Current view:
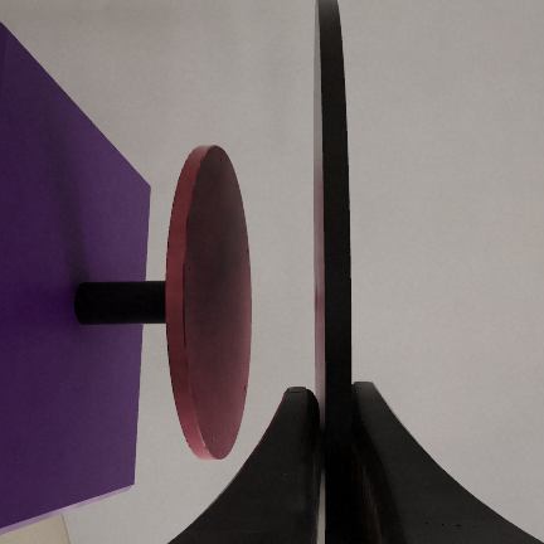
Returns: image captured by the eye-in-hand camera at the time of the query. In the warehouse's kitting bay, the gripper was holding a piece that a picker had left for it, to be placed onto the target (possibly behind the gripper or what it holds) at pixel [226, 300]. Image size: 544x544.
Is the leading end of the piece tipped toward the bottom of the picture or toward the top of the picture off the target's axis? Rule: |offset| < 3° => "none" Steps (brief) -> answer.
Leading end at [317, 296]
10 mm back along its center line: [353, 296]
If it were straight, that would be at [353, 295]
The difference has a component of 0.4 px toward the bottom of the picture
At about 3.68 px/mm, that's 0.4 / 3.68 = 0.1 mm
Its back end leans asin(0.1 / 10) = 1° that way, so its leading end points toward the top of the picture
=> none
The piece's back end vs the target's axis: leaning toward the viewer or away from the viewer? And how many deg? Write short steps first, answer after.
If it were straight, the piece would be seen about 87° from end-on
It's seen about 91° from end-on
Its back end leans 91 - 87 = 4° away from the viewer, so its leading end points toward the viewer
=> 4° away
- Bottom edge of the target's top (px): [228, 456]
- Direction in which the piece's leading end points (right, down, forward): [-1.00, 0.01, -0.02]
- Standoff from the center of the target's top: 24.9 mm
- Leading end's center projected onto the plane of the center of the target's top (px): [226, 298]
